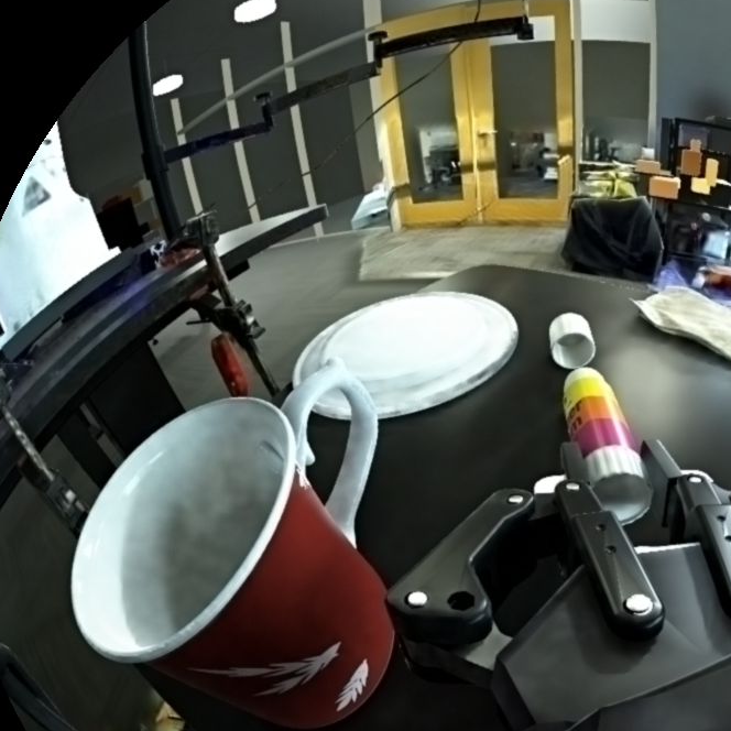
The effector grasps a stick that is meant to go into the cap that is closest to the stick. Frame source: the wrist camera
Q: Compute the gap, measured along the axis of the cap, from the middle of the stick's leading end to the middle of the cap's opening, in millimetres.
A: 36.3 mm
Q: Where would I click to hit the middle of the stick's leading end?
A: (583, 384)
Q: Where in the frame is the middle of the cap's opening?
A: (573, 350)
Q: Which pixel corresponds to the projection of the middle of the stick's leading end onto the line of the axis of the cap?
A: (579, 381)
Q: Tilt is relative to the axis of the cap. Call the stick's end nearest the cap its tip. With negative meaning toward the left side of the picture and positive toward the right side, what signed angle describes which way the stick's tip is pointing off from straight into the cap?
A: -2.8°
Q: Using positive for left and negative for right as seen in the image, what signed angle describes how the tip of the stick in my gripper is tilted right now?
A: 2.8°
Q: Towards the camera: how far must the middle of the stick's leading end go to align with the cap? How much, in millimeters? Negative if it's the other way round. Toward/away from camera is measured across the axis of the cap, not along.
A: 3.3
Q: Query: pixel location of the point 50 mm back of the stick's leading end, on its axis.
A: (596, 426)
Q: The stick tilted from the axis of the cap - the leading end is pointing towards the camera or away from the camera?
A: away
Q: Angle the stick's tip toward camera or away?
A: toward
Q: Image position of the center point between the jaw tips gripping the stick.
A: (609, 462)
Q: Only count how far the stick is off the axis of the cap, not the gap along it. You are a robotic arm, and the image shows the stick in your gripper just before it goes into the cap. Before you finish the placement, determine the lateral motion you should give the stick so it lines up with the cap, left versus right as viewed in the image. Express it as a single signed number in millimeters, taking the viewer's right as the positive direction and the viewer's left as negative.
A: -2.3 mm
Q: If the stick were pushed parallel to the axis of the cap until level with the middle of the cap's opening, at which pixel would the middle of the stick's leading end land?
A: (577, 353)
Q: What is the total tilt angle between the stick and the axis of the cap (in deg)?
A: 10.8°
